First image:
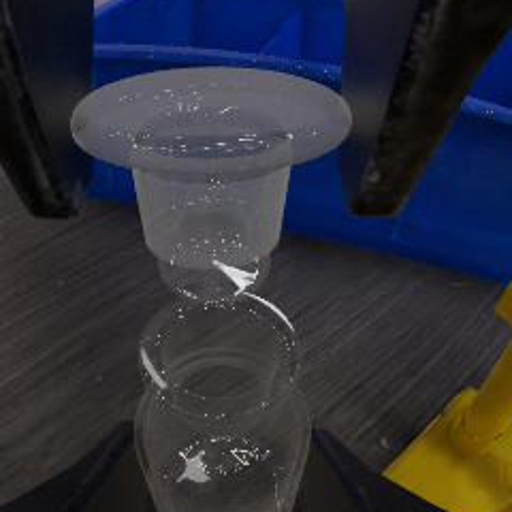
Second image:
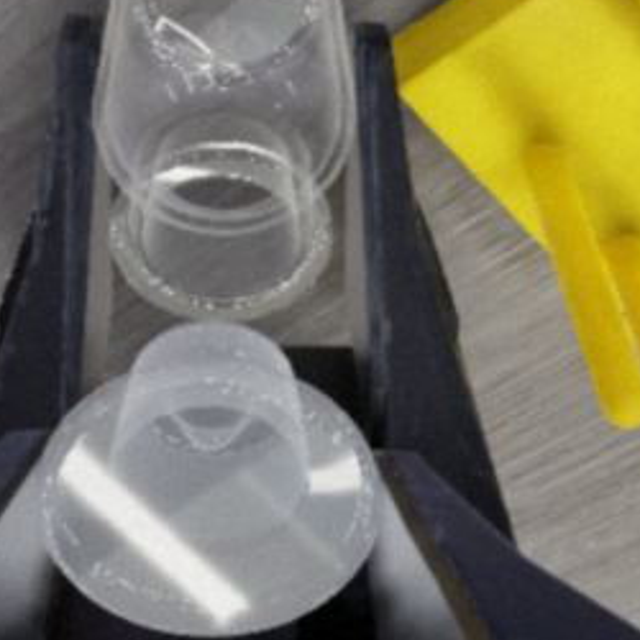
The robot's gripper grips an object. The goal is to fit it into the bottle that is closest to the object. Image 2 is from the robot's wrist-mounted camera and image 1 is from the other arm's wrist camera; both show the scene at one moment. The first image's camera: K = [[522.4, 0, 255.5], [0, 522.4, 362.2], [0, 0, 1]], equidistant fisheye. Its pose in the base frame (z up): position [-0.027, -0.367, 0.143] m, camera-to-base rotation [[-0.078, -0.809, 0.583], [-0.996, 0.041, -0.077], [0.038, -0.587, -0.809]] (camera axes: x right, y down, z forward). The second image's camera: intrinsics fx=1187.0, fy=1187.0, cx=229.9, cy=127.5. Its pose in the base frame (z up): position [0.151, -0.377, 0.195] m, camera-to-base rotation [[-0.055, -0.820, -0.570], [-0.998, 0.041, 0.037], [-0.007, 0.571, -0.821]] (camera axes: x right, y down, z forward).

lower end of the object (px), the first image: (212, 232)
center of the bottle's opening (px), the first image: (219, 346)
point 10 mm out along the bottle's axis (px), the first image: (218, 313)
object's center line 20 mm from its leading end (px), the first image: (211, 111)
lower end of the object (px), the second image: (212, 389)
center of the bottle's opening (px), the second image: (220, 244)
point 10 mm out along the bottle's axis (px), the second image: (219, 290)
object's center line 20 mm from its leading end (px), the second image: (208, 501)
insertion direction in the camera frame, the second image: [0.01, -0.57, 0.82]
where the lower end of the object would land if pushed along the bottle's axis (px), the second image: (216, 241)
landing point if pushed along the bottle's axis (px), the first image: (215, 344)

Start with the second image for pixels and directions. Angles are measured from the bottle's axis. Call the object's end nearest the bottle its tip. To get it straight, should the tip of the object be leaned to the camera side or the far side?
Lean it 9° to the camera side.

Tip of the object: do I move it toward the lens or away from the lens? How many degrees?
Toward the lens, 9°
